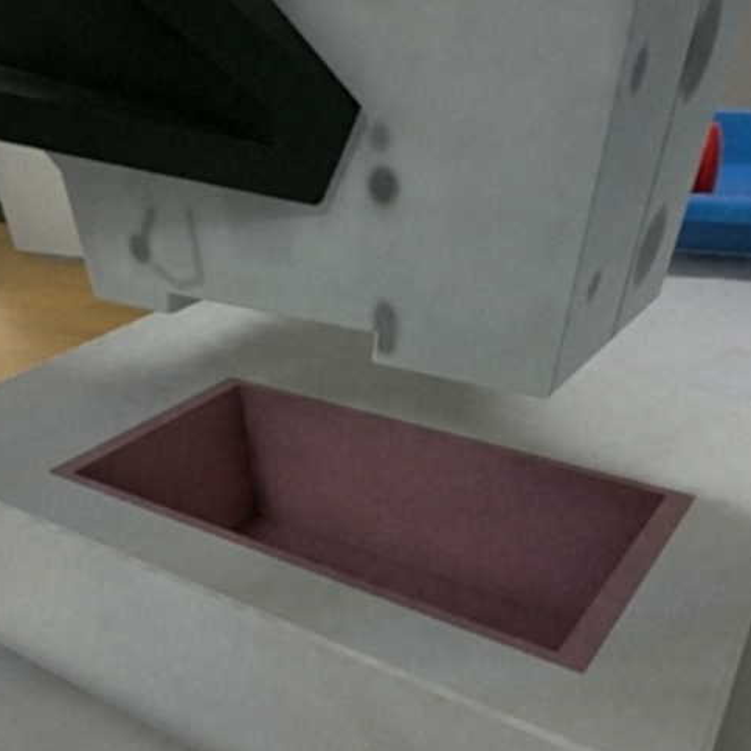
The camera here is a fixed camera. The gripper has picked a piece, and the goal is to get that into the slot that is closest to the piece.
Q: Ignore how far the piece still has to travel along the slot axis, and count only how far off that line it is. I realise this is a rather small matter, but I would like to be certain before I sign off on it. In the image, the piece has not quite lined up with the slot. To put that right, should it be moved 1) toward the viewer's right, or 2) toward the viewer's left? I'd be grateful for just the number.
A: 2

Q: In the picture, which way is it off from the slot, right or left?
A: right

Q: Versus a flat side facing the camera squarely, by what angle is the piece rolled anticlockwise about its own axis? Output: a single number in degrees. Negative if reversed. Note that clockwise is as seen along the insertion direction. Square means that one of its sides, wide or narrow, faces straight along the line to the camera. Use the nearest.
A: -33

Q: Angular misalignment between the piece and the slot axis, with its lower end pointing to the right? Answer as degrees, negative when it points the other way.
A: 1

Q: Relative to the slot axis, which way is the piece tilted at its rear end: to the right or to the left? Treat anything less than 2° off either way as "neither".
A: neither

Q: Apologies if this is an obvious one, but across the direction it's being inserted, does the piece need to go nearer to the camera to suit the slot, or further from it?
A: nearer

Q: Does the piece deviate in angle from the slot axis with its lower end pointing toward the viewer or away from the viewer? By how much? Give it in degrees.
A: 1° away

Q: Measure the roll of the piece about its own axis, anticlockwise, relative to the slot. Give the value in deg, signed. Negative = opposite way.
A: 0

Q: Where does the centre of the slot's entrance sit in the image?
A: (356, 483)

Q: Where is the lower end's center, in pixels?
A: (362, 301)

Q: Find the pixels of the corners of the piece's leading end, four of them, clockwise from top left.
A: (95, 303), (239, 239), (659, 299), (571, 405)

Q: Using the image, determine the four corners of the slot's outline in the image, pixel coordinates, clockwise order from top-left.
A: (72, 473), (230, 381), (666, 494), (577, 660)

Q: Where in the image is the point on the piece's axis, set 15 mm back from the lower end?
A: (357, 175)

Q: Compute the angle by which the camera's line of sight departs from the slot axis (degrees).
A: 58

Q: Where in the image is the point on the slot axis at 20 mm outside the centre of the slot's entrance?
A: (353, 348)

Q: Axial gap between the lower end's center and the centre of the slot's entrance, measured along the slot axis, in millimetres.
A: 22.9 mm

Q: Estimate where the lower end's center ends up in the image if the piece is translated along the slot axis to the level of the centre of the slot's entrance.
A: (365, 452)

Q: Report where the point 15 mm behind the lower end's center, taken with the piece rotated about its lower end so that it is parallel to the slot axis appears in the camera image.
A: (360, 175)

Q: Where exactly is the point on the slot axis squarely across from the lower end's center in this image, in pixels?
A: (353, 325)
